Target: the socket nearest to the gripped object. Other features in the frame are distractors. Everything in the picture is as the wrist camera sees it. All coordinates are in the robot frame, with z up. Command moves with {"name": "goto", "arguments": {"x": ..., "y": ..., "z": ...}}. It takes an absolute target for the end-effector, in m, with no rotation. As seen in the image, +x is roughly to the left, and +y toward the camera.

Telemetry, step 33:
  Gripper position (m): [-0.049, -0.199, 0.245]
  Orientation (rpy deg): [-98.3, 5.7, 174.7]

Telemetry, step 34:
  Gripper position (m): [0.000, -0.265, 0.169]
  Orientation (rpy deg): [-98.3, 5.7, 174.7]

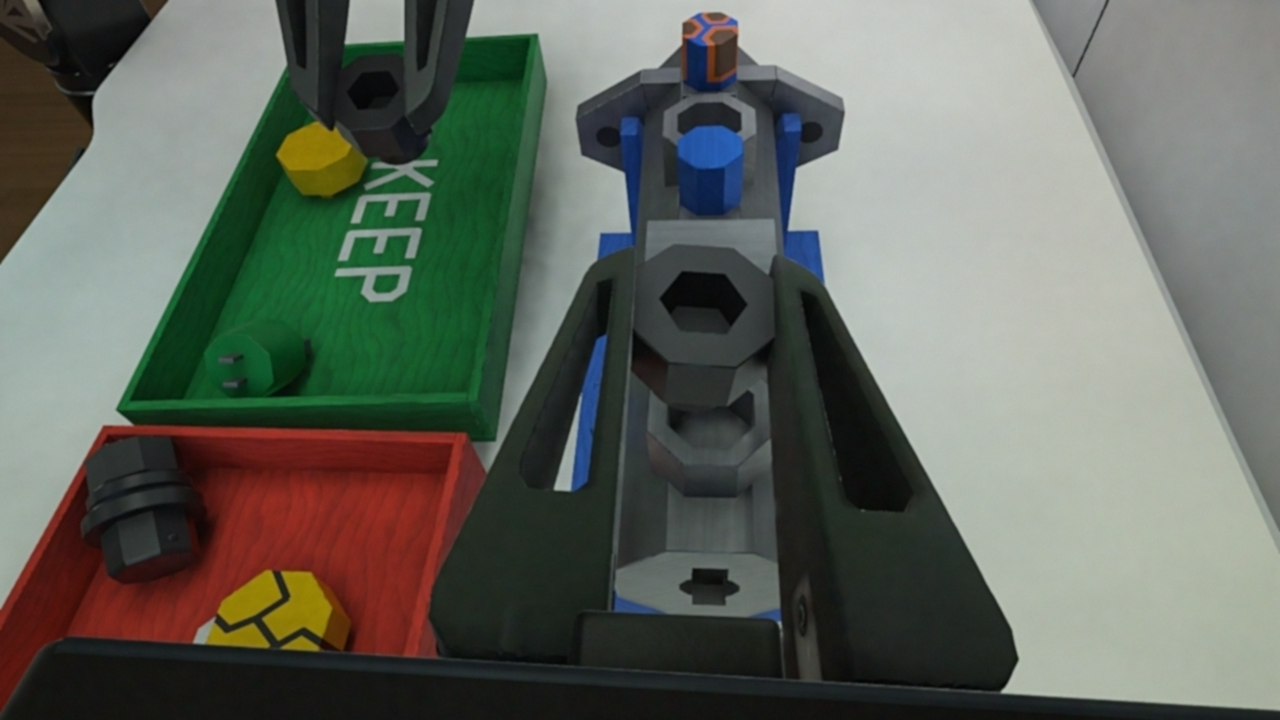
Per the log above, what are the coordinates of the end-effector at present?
[0.000, -0.265, 0.169]
